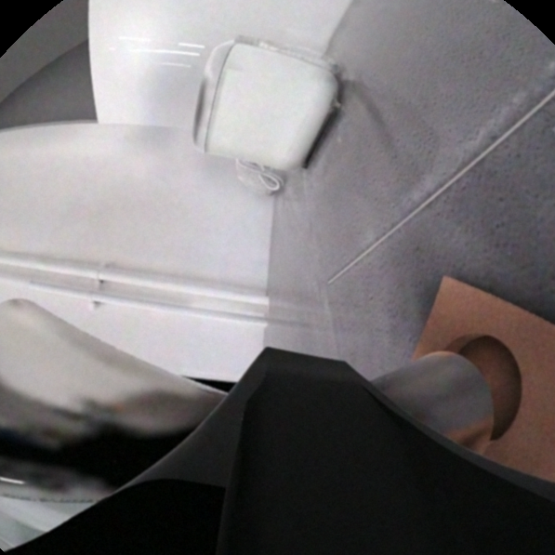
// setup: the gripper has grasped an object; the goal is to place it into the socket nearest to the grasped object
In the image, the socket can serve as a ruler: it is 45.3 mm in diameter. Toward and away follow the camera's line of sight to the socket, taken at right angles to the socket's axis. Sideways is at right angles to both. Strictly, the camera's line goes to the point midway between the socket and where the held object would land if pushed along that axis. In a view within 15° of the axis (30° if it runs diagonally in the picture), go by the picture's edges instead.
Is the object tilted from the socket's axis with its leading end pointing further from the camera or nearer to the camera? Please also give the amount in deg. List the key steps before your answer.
If it were straight, the object would be seen about 38° from end-on
It's seen about 39° from end-on
Its back end leans 39 - 38 = 1° further from the camera, so its leading end points nearer to the camera
Answer: 1° nearer
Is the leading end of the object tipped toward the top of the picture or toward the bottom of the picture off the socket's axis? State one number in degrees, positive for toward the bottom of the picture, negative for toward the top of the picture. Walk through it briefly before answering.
Leading end at [438, 416]
50 mm back along its center line: [287, 437]
If it were straight, that would be at [289, 432]
The difference has a component of 5.4 px toward the bottom of the picture
At about 4.38 px/mm, that's 5.4 / 4.38 = 1.2 mm
Its back end leans asin(1.2 / 50) = 1° that way, so its leading end points toward the top of the picture
Answer: -1
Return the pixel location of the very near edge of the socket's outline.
[521, 377]
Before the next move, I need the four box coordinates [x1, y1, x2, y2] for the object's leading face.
[396, 351, 493, 477]
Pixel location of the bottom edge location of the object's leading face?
[440, 477]
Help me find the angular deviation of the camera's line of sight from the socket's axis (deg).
31
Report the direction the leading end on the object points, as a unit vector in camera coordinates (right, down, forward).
[0.95, 0.12, 0.28]
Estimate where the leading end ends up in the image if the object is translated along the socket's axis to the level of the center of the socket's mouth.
[474, 407]
